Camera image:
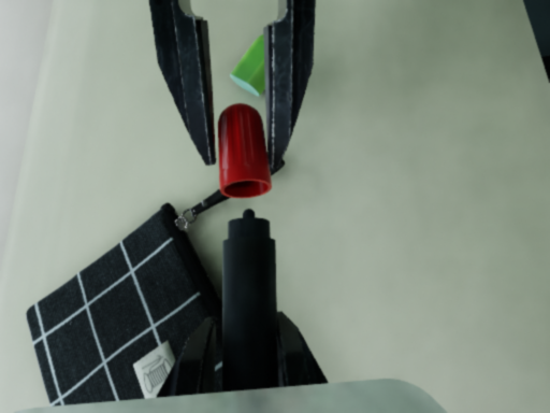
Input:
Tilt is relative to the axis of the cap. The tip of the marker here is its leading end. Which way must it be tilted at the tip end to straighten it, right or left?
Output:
left

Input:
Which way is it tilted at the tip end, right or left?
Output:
right

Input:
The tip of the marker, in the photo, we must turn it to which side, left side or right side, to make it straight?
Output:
left

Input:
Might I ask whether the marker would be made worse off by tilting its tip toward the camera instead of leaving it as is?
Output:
Yes

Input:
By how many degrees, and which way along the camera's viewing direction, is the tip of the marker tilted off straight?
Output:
3° toward the camera
